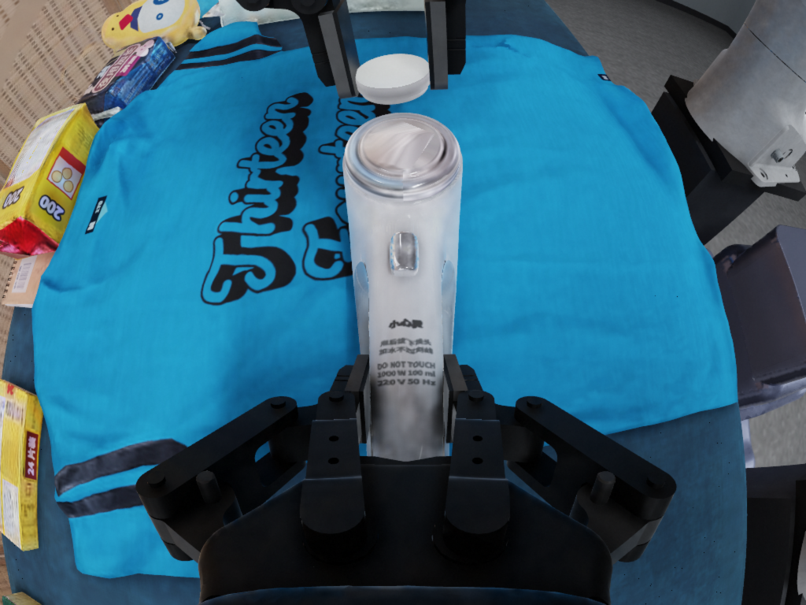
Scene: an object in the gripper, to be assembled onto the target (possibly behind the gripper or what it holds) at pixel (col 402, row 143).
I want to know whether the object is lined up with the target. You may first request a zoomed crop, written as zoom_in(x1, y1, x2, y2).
zoom_in(290, 20, 480, 210)
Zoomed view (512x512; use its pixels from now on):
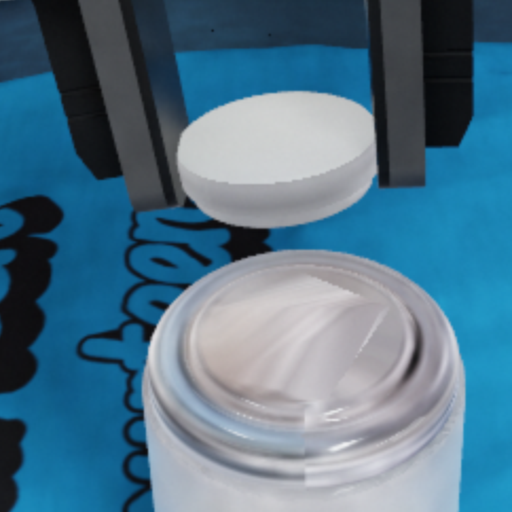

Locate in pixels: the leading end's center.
(282, 179)

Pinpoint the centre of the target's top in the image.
(303, 332)

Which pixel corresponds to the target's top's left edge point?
(188, 337)

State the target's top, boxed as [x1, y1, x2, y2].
[188, 261, 418, 416]

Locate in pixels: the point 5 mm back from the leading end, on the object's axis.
(278, 152)

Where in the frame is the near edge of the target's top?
(305, 417)

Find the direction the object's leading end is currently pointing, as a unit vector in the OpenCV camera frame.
[0.10, 0.43, 0.90]

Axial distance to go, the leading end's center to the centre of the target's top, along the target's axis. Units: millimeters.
32.4 mm

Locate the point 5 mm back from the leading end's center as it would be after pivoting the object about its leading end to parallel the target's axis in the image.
(281, 153)

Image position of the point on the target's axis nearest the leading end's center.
(300, 184)

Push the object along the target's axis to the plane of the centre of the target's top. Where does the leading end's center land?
(287, 327)

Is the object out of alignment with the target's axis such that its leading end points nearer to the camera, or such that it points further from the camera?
nearer

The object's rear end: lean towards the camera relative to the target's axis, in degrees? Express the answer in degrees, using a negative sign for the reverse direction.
-4.4

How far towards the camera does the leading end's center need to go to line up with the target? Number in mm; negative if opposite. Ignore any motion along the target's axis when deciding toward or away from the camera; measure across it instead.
+1.6

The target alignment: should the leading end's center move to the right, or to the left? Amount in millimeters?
right, 2.7 mm

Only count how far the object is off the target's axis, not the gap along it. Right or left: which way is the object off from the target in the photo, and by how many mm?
Left, 2.7 mm

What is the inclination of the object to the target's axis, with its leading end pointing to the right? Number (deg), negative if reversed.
+5.1

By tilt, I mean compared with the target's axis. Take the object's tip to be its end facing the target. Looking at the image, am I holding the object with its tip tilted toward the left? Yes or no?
No
